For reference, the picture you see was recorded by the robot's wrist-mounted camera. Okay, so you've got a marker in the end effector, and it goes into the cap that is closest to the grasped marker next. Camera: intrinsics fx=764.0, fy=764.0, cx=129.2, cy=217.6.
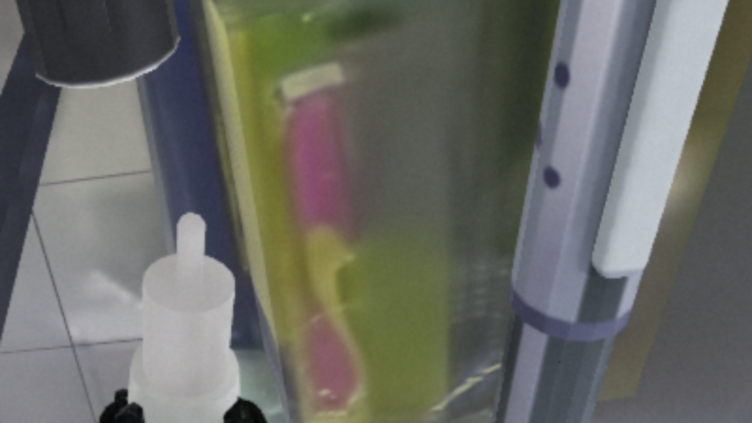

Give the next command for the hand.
Tilt the marker's rear end 10° right, pivoting on its leading end. Shift the marker 4 mm left and 3 mm farther from the camera. Then slide it straight in.
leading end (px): (191, 215)
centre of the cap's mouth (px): (107, 55)
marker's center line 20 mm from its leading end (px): (184, 395)
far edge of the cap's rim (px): (103, 32)
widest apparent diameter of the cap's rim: 124 px
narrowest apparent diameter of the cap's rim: 50 px
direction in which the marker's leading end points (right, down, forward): [-0.01, -0.81, -0.58]
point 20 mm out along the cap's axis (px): (155, 271)
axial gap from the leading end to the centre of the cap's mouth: 13 mm
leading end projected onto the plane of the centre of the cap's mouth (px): (164, 64)
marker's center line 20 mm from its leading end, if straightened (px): (223, 391)
